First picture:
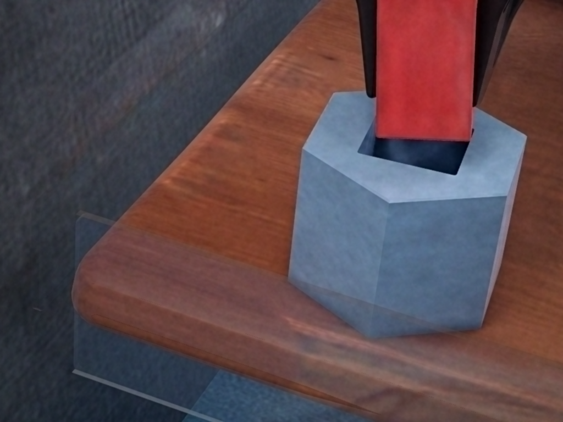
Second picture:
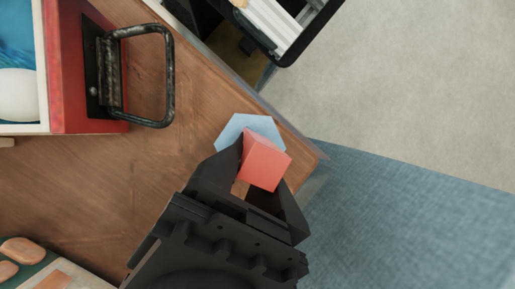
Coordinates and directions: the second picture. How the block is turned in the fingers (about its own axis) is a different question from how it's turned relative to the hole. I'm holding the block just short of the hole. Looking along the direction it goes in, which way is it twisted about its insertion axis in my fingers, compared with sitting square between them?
Counterclockwise

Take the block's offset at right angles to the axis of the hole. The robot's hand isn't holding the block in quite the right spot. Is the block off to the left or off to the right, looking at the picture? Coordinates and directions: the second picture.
It's off to the left.

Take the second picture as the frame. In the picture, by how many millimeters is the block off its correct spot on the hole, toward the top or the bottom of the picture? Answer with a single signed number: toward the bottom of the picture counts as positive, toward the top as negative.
-2 mm

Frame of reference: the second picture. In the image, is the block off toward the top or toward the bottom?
Top

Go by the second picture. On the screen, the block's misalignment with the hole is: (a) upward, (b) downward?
(a) upward

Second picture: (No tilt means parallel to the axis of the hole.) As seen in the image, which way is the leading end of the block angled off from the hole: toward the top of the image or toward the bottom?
top

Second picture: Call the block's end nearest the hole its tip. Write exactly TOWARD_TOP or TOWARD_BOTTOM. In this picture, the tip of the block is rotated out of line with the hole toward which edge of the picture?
TOWARD_TOP

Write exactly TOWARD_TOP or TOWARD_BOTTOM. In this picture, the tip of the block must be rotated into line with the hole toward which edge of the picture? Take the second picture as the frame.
TOWARD_BOTTOM

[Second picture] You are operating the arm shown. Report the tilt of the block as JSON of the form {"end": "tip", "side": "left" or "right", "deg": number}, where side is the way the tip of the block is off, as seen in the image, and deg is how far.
{"end": "tip", "side": "left", "deg": 3}

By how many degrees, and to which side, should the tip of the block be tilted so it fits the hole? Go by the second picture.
3° to the right

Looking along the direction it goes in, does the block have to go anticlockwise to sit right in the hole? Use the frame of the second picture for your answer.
No

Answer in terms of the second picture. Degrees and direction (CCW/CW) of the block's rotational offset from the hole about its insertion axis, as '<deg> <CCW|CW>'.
8 CCW

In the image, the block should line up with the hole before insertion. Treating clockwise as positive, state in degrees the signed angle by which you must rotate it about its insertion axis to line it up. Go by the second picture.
+8°
